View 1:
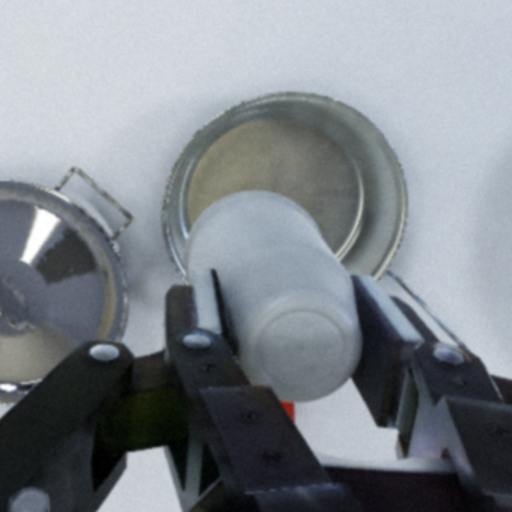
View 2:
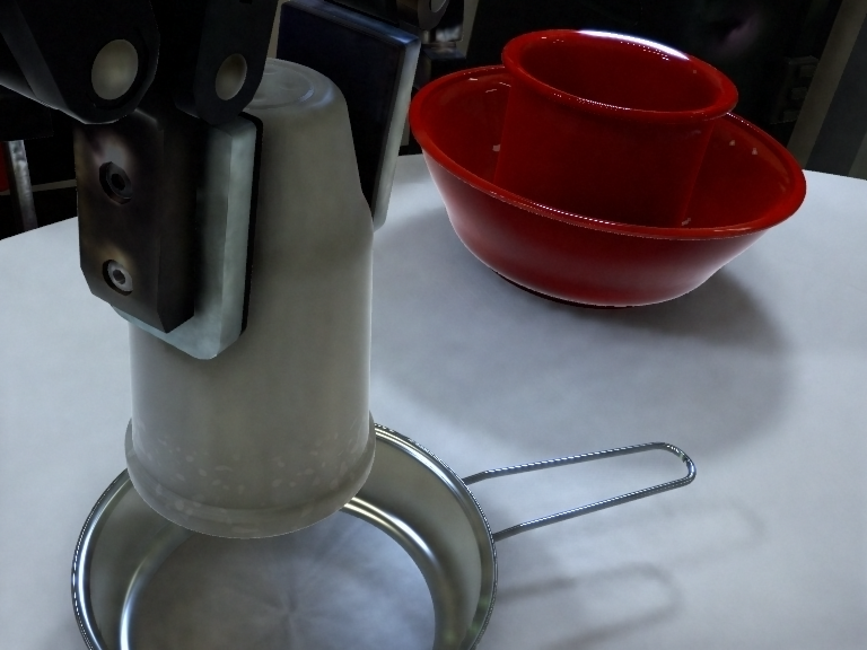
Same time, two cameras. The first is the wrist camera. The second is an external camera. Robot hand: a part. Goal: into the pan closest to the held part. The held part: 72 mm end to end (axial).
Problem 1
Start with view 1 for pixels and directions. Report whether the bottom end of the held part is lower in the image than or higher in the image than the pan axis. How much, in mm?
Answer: 2.4 mm lower
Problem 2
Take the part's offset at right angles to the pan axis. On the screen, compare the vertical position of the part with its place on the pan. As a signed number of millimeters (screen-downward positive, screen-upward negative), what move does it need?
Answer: -2.4 mm
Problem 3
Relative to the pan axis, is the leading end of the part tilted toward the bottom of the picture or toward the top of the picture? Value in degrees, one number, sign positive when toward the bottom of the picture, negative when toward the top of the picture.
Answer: +1
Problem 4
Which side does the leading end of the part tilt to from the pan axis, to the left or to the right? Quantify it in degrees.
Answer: 0°
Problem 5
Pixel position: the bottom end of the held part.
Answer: (252, 257)
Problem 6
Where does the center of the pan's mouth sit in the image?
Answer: (283, 215)
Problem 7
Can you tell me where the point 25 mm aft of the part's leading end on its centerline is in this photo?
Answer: (265, 282)
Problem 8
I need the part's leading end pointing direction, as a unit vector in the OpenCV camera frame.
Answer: [0.06, -0.24, 0.97]
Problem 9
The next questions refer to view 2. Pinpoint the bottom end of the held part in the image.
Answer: (253, 448)
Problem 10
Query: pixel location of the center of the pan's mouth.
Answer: (293, 545)
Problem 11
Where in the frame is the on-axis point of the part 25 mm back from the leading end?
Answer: (252, 342)
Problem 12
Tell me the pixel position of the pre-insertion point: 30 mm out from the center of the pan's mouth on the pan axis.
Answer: (297, 454)
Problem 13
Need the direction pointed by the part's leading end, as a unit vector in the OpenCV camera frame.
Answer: [-0.11, 0.81, 0.57]
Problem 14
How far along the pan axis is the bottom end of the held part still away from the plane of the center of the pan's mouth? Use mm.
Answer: 49.0 mm
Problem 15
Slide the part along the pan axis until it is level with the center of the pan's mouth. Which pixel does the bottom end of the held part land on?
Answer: (251, 610)
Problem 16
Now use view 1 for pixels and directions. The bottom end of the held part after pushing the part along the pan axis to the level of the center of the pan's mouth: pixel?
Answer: (233, 221)
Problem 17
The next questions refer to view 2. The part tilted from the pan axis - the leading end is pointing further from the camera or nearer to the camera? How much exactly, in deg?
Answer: 0°
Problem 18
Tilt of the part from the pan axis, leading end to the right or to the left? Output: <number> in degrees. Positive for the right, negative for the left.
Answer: +1
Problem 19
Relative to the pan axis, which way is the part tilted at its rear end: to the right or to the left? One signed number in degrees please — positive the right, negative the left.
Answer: -1
